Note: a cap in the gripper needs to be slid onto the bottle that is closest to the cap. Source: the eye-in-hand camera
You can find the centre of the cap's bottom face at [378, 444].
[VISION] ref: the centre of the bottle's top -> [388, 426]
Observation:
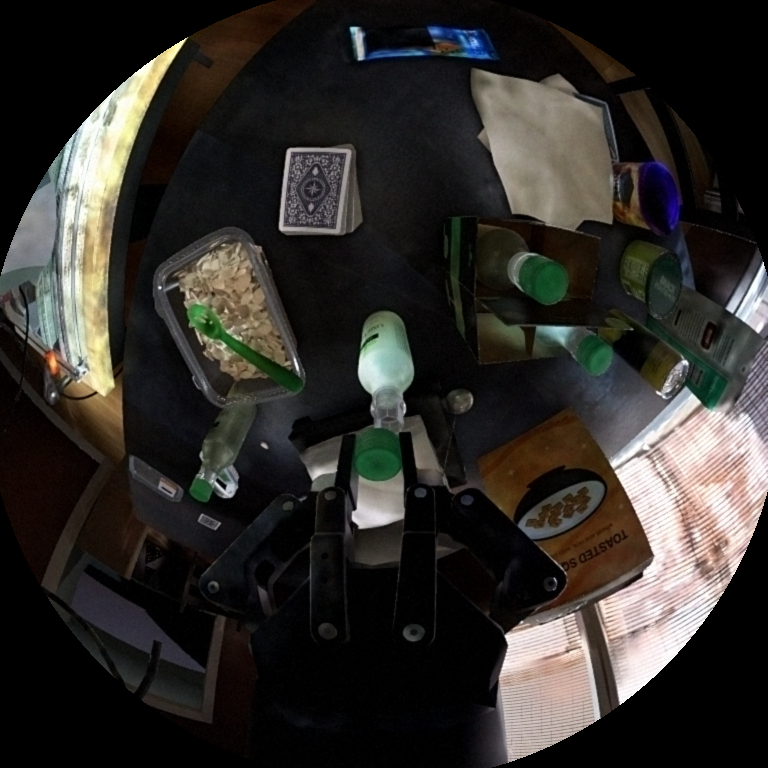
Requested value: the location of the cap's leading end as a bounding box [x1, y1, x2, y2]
[356, 426, 400, 460]
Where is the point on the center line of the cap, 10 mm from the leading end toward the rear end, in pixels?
[377, 455]
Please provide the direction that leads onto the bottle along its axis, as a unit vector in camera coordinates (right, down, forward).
[-0.02, -0.57, 0.82]
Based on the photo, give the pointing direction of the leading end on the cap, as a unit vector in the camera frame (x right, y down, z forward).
[-0.01, -0.43, 0.90]
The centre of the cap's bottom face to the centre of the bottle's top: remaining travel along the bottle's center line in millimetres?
27.7 mm
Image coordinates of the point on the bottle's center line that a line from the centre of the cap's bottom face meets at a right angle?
[390, 458]
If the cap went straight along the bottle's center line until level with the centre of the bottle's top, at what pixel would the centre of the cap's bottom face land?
[377, 412]
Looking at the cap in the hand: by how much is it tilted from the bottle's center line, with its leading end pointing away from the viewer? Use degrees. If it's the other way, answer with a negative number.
+9.4
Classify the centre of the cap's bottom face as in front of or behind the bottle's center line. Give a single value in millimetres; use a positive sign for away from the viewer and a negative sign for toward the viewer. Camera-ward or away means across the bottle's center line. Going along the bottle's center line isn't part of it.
-12.9
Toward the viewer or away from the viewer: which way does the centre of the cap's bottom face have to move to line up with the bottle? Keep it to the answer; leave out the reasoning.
away
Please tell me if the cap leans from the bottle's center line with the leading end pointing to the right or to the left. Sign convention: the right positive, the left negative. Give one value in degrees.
+0.6
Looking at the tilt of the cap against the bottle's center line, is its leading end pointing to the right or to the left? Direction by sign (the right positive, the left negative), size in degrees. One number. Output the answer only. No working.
+0.6
